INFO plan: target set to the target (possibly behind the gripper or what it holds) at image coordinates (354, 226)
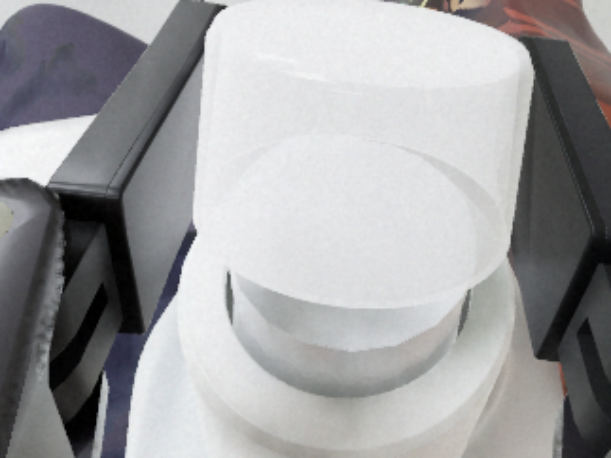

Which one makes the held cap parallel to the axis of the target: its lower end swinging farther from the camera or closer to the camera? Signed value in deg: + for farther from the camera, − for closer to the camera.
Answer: 21
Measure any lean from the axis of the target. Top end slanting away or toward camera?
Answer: away
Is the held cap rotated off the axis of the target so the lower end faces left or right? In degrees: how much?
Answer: 1° left
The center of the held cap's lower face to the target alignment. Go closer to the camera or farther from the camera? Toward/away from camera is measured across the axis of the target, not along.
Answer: Farther
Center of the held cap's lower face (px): (356, 200)
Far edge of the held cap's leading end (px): (361, 137)
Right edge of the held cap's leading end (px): (509, 215)
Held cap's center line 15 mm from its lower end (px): (367, 105)
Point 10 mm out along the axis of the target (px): (358, 185)
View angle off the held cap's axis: 60°
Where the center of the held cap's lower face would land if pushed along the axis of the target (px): (352, 242)
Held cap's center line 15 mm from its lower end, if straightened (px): (362, 126)
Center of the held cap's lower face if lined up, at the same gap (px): (358, 184)
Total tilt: 21°
